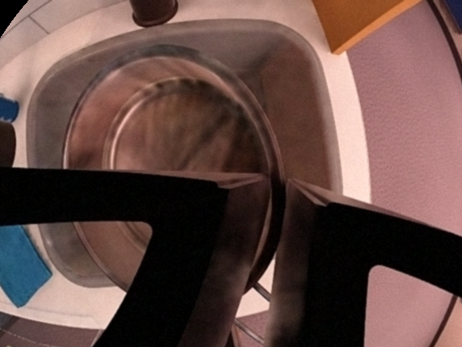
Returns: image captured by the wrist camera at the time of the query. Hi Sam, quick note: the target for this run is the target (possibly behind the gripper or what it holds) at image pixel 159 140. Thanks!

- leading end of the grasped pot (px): [174, 179]
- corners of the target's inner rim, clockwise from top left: [35, 81], [302, 28], [336, 230], [61, 278]
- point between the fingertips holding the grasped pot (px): [277, 187]
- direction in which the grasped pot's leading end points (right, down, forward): [0.19, -0.24, 0.95]
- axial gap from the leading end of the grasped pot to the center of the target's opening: 30.4 mm
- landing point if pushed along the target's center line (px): [182, 177]

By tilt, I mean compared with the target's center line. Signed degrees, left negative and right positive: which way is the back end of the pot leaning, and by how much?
-23°

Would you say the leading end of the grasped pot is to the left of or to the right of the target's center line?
right

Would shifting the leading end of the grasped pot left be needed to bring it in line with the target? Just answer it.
yes

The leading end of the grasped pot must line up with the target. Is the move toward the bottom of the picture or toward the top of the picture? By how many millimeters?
up, 22.5 mm

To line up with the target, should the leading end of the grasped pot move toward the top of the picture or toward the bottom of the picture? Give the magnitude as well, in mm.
up, 22.5 mm

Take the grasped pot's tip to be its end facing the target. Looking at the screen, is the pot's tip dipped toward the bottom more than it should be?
No

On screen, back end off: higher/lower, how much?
Lower, 7°
